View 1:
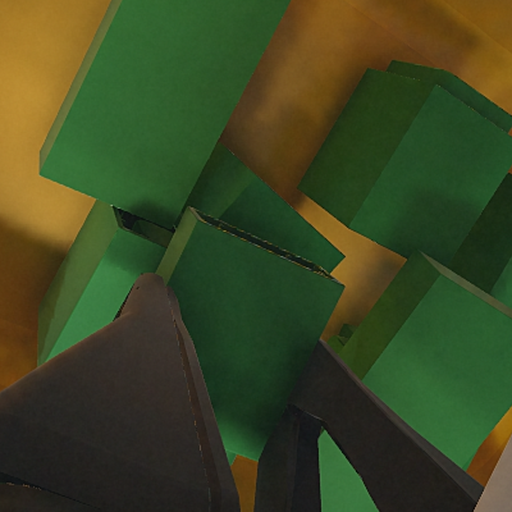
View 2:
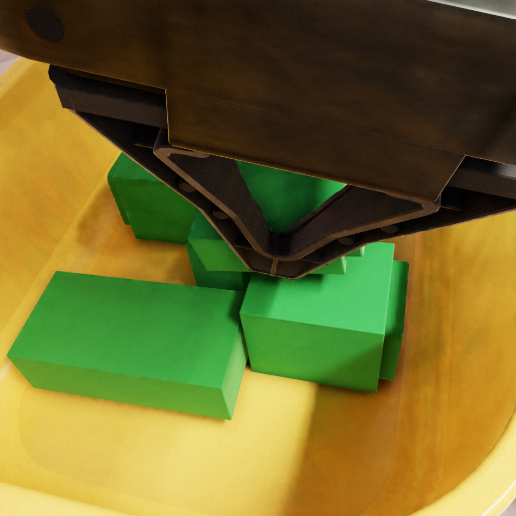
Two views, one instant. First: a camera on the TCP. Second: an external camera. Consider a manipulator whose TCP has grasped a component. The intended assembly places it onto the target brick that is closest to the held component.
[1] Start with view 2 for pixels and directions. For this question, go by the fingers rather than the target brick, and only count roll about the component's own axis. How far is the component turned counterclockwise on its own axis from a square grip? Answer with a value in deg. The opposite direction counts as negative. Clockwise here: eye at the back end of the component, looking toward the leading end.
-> 1.2
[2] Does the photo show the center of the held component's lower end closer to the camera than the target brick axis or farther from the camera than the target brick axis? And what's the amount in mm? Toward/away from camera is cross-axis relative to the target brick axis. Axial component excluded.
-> 12.1 mm farther
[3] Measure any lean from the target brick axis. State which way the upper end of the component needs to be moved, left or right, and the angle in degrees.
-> Right, 8.1 degrees
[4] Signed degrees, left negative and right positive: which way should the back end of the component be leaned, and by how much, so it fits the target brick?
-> +8.1°
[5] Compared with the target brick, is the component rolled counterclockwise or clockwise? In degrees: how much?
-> 2.2 degrees counterclockwise
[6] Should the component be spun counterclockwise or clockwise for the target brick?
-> Clockwise
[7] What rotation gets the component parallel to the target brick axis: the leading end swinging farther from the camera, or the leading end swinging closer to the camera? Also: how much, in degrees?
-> 7.9 degrees closer
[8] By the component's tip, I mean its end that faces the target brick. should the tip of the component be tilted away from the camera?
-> no
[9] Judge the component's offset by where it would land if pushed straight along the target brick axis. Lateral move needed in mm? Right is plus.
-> 9.6 mm
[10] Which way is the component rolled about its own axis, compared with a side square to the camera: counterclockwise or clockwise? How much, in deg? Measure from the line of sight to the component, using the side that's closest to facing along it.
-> 24.1 degrees clockwise
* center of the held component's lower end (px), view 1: (215, 317)
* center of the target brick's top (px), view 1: (142, 327)
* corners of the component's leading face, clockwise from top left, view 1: (187, 205), (318, 265), (241, 421), (107, 371)
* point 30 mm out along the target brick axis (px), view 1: (168, 413)
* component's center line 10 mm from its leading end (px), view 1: (224, 334)
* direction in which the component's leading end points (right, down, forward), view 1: [-0.18, -0.14, 0.97]
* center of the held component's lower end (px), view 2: (282, 224)
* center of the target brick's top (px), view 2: (319, 276)
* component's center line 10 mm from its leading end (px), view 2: (274, 202)
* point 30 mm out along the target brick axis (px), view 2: (318, 196)
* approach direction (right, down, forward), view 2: [0.10, 0.66, 0.75]
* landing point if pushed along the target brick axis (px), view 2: (284, 246)
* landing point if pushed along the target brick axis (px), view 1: (204, 297)
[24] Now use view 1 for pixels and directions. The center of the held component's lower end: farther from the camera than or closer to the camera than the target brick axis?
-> closer
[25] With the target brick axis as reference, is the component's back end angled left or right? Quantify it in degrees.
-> 1.7 degrees left
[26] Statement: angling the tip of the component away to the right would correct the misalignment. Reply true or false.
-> false
